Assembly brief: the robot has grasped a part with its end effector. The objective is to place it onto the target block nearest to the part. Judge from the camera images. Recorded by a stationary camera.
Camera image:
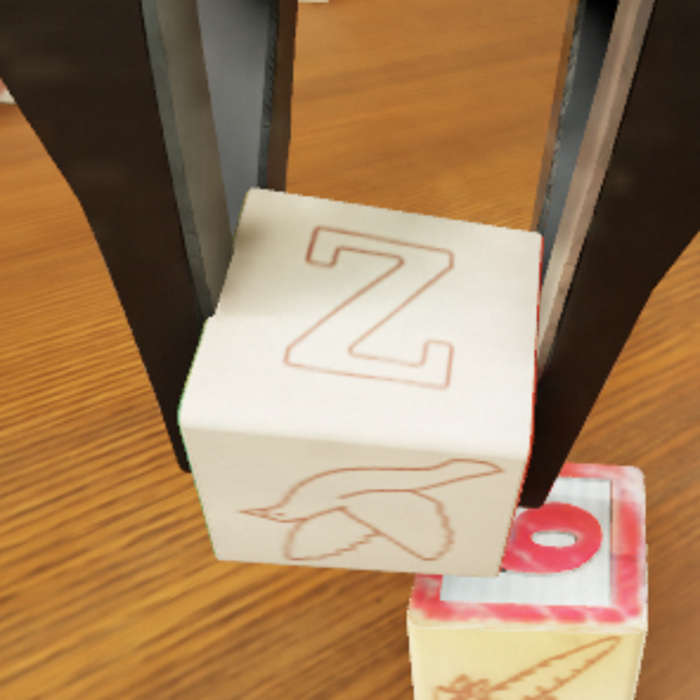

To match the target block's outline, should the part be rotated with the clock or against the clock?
with

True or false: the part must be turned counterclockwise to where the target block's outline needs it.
False

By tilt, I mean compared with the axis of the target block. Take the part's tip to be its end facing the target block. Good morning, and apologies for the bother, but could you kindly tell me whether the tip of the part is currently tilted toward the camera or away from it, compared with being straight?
Away

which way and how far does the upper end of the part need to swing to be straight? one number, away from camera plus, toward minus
+13°

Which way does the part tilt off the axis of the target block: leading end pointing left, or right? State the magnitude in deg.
5° left
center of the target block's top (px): (536, 536)
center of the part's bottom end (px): (379, 464)
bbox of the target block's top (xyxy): [403, 452, 650, 632]
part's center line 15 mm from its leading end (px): (381, 393)
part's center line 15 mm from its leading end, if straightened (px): (369, 371)
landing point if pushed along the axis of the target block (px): (387, 533)
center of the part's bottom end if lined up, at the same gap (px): (539, 469)
